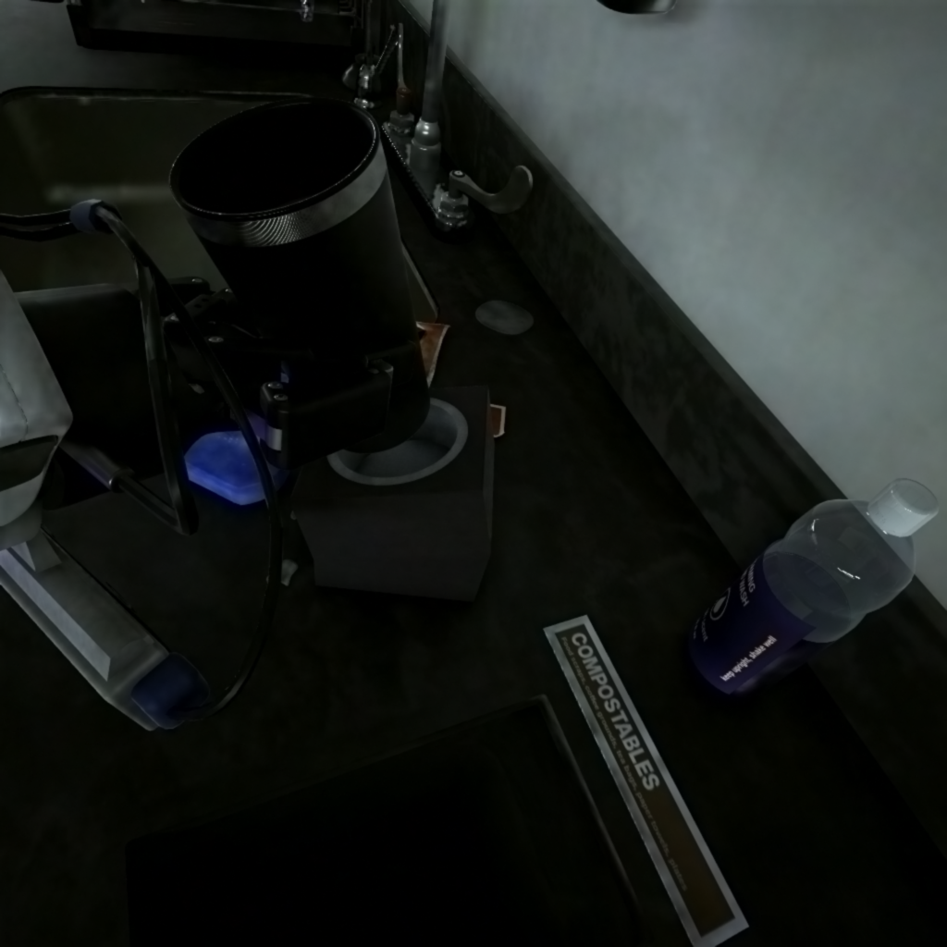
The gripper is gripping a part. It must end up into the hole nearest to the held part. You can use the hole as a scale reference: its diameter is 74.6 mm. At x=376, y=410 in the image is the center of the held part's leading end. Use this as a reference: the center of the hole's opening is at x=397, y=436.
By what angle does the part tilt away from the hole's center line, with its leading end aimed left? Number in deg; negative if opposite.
-5
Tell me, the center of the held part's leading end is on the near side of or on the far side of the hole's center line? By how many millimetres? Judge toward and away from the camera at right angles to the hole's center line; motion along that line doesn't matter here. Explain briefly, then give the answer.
Leading end at x=376, y=410, hole at x=397, y=436
Gap along the axis ≈ 11.8 mm
Pushed straight in, it lands at x=380, y=425
Its miss has a component of 14.9 px to the far side
Scale that way ≈ 0.94 px/mm
Offset = 14.9 / 0.94 = 15.9 mm
Final answer: Far side, 15.9 mm
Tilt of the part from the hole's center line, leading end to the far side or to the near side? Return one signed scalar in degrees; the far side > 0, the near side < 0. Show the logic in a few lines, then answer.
If it were straight, the part would be seen about 56° from end-on
It's seen about 43° from end-on
Its tail end leans 56 - 43 = 13° to the near side, so its leading end points to the far side
Final answer: +13
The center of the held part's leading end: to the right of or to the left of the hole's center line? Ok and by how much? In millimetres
Left, 8.5 mm
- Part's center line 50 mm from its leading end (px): x=353, y=352
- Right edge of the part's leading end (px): x=428, y=395
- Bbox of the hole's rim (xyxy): [336, 401, 457, 477]
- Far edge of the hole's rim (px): x=388, y=404
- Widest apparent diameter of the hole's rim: 122 px
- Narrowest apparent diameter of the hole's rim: 73 px
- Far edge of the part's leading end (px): x=366, y=372
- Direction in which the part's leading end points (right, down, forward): [0.12, 0.55, 0.82]
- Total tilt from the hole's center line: 15°
